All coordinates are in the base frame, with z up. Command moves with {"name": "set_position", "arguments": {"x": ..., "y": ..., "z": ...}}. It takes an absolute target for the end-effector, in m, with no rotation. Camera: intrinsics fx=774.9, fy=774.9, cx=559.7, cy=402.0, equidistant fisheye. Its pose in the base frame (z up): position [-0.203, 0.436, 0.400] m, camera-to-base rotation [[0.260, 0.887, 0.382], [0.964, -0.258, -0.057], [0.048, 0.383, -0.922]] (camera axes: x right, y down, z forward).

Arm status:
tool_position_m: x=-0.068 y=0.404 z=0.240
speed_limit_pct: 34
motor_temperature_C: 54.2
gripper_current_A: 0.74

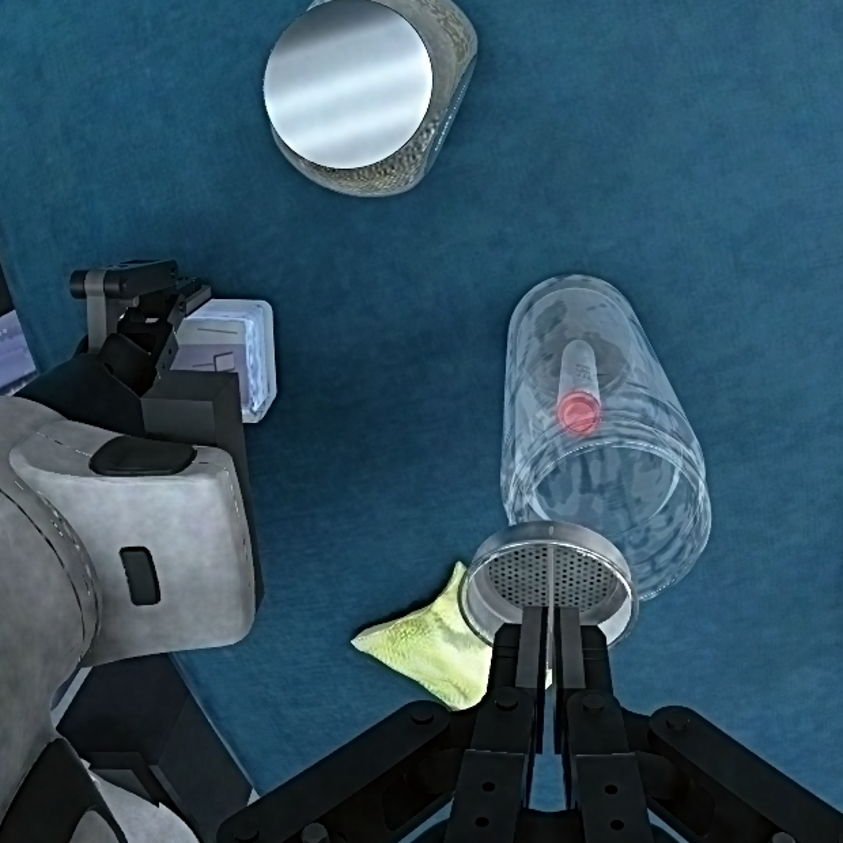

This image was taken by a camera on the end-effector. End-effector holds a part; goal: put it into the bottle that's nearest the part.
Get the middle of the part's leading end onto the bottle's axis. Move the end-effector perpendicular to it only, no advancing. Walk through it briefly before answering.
Now at x=-0.068 y=0.404 z=0.240
Move by x=-0.006 y=0.021 z=0.000
x: -0.068 - 0.006 = -0.074
y: 0.404 + 0.021 = 0.425
z: 0.240 + 0.000 = 0.240
Answer: {"name": "set_position", "arguments": {"x": -0.074, "y": 0.425, "z": 0.240}}
